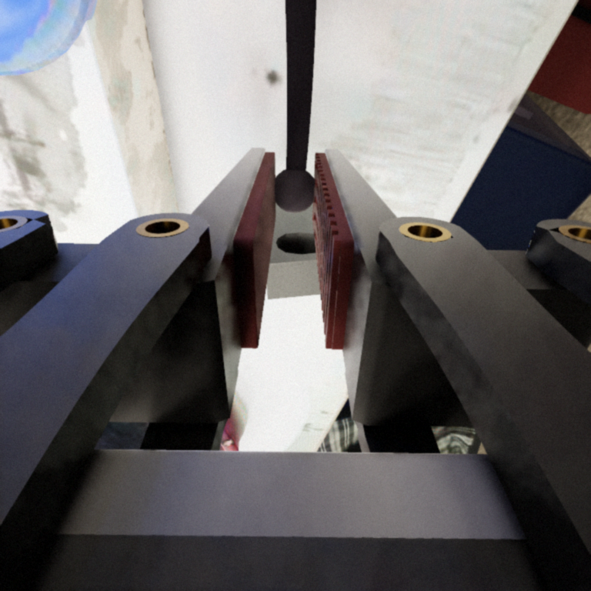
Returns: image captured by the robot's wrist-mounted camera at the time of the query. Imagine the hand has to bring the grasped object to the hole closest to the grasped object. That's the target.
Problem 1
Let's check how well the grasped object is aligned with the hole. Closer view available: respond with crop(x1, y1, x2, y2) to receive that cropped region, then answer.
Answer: crop(120, 10, 460, 350)
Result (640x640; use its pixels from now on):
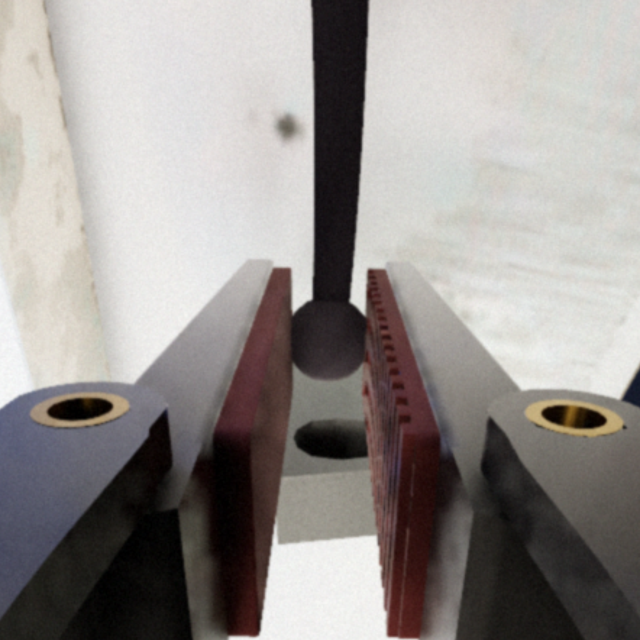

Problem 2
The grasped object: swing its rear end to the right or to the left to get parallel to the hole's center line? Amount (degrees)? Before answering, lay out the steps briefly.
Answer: Leading end at (328, 379)
50 mm back along its center line: (330, 28)
If it were straight, that would be at (329, 31)
The difference has a component of 1.0 px to the right
At about 7.65 px/mm, that's 1.0 / 7.65 = 0.1 mm
Its rear end leans asin(0.1 / 50) = 0° that way
=> 0 degrees

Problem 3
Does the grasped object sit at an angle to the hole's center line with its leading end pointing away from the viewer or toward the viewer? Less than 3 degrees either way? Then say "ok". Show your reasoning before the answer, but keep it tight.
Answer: If it were straight, the grasped object would be seen about 61° from end-on
It's seen about 66° from end-on
Its rear end leans 66 - 61 = 5° away from the viewer, so its leading end points toward the viewer
=> toward

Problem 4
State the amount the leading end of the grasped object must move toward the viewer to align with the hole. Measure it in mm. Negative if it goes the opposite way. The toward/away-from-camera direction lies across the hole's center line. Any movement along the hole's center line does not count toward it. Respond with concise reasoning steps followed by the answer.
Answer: Leading end at (328, 379), hole at (339, 438)
Gap along the axis ≈ 20.7 mm
Pushed straight in, it lands at (327, 474)
Its miss has a component of 35.8 px toward the viewer
Scale that way ≈ 2.86 px/mm
Offset = 35.8 / 2.86 = 12.5 mm
=> -12.5
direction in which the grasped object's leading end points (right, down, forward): [-0.01, 0.80, 0.60]
